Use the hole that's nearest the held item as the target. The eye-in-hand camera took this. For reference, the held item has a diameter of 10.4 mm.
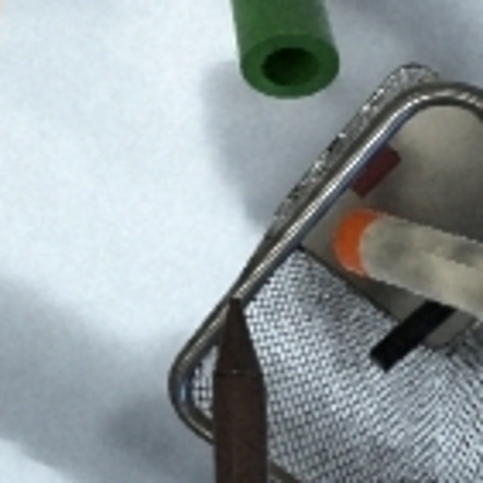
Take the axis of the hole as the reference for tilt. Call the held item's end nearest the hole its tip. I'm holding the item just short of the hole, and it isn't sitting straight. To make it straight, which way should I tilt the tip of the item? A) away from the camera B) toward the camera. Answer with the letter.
A
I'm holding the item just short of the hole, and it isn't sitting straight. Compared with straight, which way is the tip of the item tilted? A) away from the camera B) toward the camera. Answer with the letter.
B
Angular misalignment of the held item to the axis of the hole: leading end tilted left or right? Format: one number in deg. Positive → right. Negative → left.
3
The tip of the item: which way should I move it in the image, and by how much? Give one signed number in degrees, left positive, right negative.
3°
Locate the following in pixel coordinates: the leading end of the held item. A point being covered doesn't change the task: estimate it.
(234, 298)
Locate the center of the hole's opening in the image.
(290, 67)
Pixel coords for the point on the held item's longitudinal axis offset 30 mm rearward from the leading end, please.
(241, 449)
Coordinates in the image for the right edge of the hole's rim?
(320, 65)
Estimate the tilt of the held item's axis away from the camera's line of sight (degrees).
71°
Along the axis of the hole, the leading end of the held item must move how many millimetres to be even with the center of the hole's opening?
63 mm
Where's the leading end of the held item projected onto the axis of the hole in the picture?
(325, 291)
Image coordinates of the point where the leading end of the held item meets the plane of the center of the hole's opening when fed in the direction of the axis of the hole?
(212, 74)
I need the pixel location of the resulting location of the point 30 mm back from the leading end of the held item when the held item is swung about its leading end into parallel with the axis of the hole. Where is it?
(245, 439)
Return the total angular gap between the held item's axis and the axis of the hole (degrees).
12°
